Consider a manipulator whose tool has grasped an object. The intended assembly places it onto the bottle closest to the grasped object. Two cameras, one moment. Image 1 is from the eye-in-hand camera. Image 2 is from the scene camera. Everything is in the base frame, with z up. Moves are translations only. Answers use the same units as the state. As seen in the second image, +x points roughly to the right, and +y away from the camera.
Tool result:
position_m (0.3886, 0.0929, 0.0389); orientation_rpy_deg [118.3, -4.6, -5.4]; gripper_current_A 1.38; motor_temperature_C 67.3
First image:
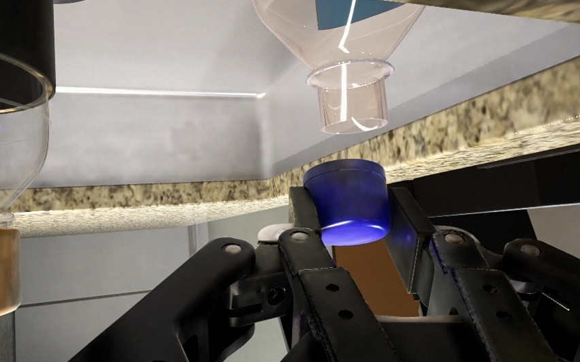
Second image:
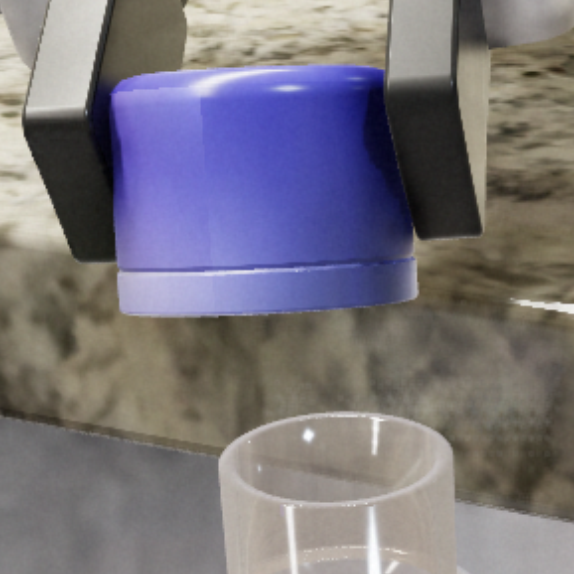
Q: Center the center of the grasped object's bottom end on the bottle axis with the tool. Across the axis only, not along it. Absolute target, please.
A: (0.3944, 0.0943, 0.0389)
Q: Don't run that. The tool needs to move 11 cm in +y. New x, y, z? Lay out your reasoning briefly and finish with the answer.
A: Now at (0.3886, 0.0929, 0.0389)
Move by (0.0000, 0.1100, 0.0000)
x: 0.3886 + 0.0000 = 0.3886
y: 0.0929 + 0.1100 = 0.2029
z: 0.0389 + 0.0000 = 0.0389
Answer: (0.3886, 0.2029, 0.0389)
